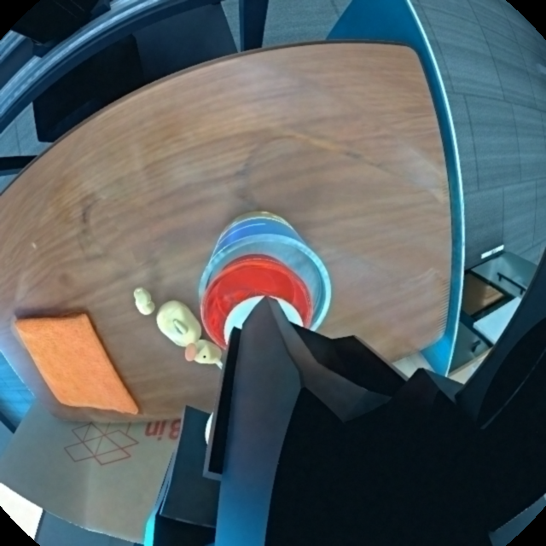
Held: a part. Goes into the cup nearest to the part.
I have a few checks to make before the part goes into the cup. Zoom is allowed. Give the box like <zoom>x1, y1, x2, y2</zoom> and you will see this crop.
<zoom>160, 230, 350, 420</zoom>
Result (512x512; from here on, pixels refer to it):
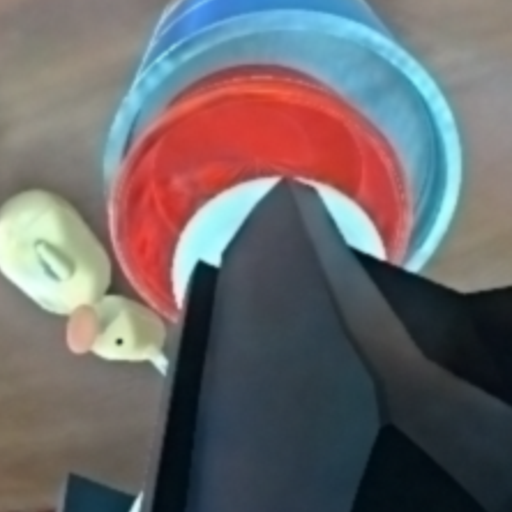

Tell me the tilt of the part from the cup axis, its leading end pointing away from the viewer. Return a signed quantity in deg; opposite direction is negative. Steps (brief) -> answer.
If it were straight, the part would be seen about 36° from end-on
It's seen about 30° from end-on
Its back end leans 36 - 30 = 6° toward the viewer, so its leading end points away from the viewer
Answer: 6
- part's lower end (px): (279, 273)
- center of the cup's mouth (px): (262, 232)
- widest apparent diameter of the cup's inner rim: 277 px
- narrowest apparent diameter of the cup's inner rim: 233 px
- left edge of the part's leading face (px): (174, 282)
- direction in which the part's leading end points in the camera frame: [-0.08, -0.27, 0.96]
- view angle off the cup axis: 32°
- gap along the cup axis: 11.9 mm
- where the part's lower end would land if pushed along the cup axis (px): (274, 228)
